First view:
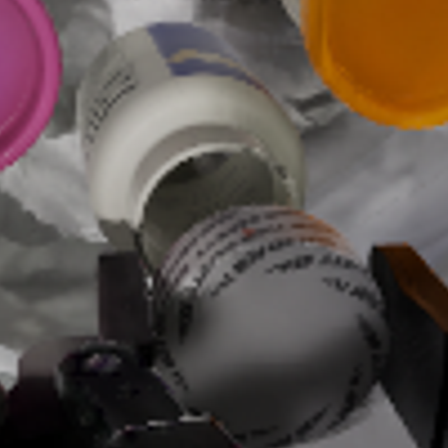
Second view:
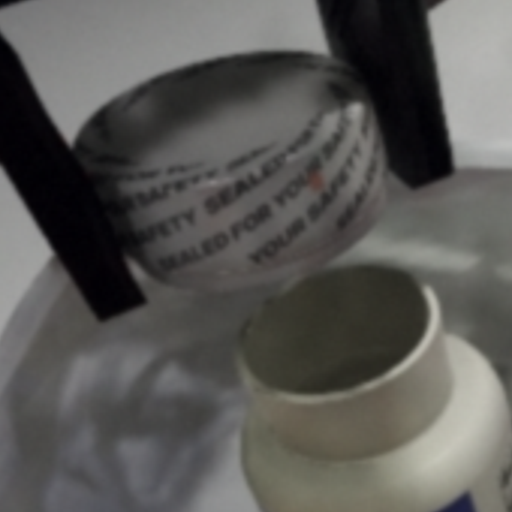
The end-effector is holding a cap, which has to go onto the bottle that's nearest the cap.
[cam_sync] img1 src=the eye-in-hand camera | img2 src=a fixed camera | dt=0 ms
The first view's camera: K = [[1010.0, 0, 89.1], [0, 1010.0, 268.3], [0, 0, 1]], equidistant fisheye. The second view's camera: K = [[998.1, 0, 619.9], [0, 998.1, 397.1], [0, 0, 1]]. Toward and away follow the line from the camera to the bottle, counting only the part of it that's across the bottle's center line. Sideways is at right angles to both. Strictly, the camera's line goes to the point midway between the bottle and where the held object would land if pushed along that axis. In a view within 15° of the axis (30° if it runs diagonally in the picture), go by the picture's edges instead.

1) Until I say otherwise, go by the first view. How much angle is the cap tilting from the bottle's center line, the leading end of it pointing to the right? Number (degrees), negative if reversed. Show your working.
Leading end at (254, 301)
10 mm back along its center line: (264, 330)
If it were straight, that would be at (266, 329)
The difference has a component of 2.5 px to the left
At about 6.02 px/mm, that's 2.5 / 6.02 = 0.4 mm
Its rear end leans asin(0.4 / 10) = 2° that way, so its leading end points to the right
Answer: +2
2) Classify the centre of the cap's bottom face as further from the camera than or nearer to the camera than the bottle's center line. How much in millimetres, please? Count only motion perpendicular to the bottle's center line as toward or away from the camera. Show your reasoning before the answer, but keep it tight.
The first view: leading end at (254, 301), bottle at (219, 226)
The second view: leading end at (263, 218), bottle at (336, 327)
Let g be the gap along the axis, d the offset away from the first view's camera, and s the offset to the right in the first view
s ≈ 0.1 mm
In the first view it looks 14.4 mm out along the axis: 0.43 g + 0.9 d = 14.4
In the second view it looks 18.7 mm out along the axis: 0.8 g + 0.48 d - 0.36 s = 18.7
Solving: g = 19.4 mm, d = 6.7 mm
Answer: 6.7 mm further
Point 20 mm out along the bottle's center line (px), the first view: (240, 272)
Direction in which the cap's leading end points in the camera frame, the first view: [-0.03, -0.45, 0.89]
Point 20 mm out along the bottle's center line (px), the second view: (295, 223)
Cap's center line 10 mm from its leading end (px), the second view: (239, 158)
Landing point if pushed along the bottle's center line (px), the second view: (305, 317)
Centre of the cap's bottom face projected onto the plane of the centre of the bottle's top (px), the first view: (233, 254)
